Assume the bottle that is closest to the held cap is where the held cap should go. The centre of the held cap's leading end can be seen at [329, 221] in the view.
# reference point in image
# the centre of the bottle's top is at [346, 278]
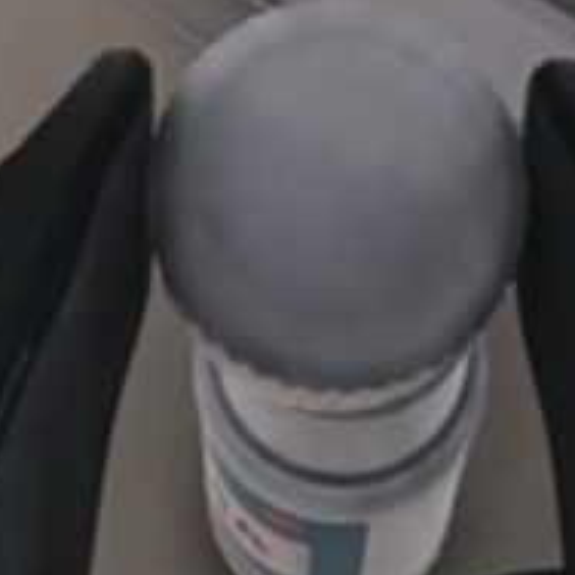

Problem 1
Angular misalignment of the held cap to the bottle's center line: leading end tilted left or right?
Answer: Left

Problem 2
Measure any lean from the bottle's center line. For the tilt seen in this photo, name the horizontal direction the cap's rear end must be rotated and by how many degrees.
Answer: Left, 2°

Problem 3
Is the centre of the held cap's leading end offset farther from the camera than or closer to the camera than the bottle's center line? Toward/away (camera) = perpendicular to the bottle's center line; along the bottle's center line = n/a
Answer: Closer

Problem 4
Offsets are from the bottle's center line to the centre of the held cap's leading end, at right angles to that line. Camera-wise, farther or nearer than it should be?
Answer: Nearer

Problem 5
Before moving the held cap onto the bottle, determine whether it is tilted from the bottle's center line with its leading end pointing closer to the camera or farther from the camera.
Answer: Farther

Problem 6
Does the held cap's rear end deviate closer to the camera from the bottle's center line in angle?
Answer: Yes
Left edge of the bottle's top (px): [213, 265]
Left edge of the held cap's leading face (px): [159, 204]
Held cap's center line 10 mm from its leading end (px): [334, 198]
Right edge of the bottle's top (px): [481, 291]
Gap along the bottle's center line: 17.0 mm
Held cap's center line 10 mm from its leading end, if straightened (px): [332, 171]
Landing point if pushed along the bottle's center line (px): [324, 294]
